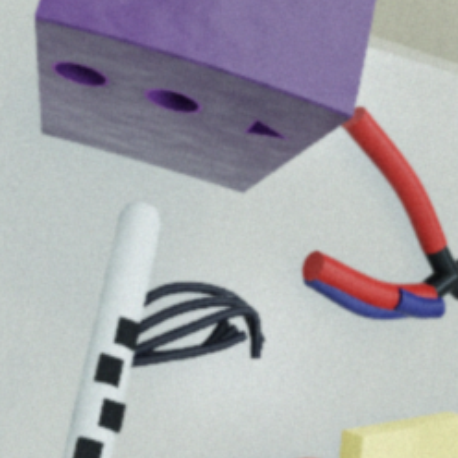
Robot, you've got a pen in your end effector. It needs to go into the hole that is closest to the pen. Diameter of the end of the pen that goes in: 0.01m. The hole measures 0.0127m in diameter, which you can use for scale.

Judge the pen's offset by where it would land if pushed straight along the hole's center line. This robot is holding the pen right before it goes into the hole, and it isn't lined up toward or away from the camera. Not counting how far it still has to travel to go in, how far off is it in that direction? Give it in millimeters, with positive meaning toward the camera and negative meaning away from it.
+2.3 mm
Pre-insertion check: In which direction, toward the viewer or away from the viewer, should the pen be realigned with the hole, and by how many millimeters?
Away from the viewer, 2.3 mm
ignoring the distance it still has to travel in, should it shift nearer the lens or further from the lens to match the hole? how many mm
further from the lens, 2.3 mm
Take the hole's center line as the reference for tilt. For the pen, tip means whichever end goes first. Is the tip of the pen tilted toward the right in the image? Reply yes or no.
no
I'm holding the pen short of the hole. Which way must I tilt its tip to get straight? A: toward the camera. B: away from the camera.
A
